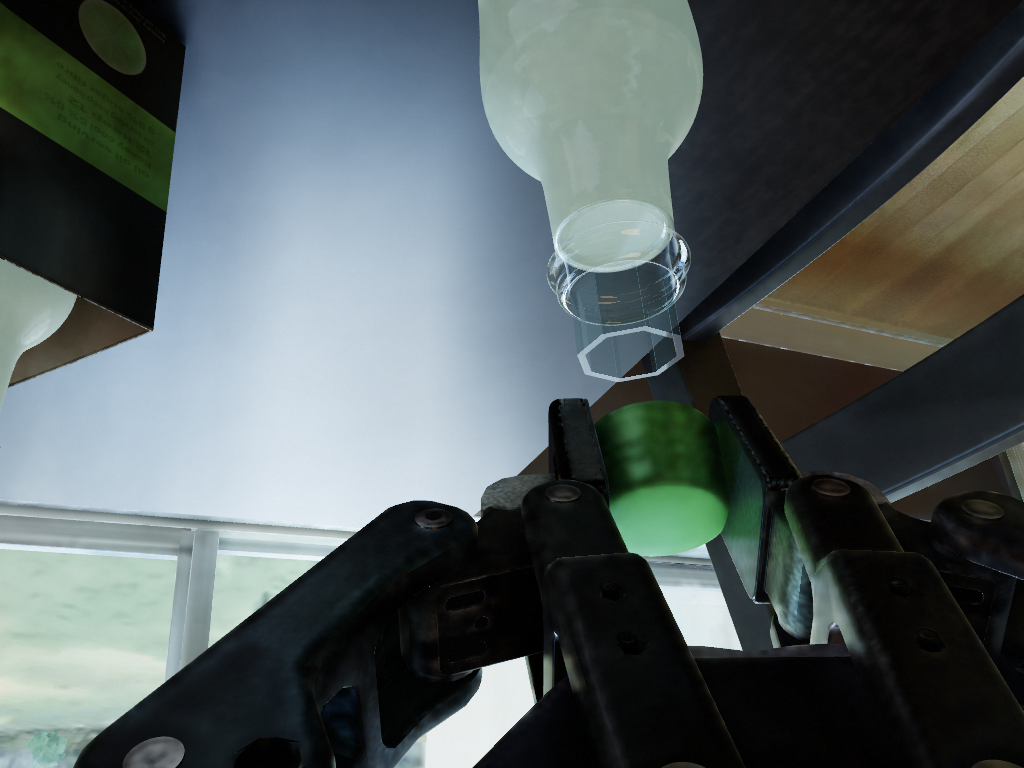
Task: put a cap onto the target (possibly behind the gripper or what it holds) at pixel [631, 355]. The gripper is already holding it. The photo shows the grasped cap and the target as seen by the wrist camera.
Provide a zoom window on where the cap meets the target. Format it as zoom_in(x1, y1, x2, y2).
zoom_in(460, 270, 770, 580)
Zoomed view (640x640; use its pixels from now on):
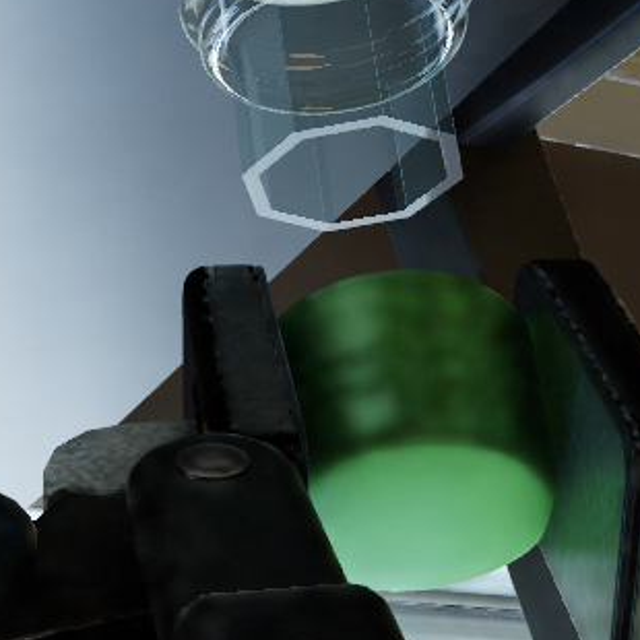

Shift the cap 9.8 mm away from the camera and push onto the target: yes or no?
No. That move goes the wrong way. Tilt the cap's tail end 14° away from the camera, pivoting on its leading end. Move the cap 9.8 mm towards the camera. Then guide it straight on.
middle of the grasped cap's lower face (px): (390, 356)
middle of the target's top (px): (354, 176)
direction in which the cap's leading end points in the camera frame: [-0.02, -0.74, 0.67]
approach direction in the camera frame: [-0.07, -0.88, 0.47]
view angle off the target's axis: 61°
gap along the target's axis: 13.6 mm
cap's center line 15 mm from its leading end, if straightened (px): (414, 512)
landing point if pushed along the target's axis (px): (371, 225)
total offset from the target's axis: 9.8 mm
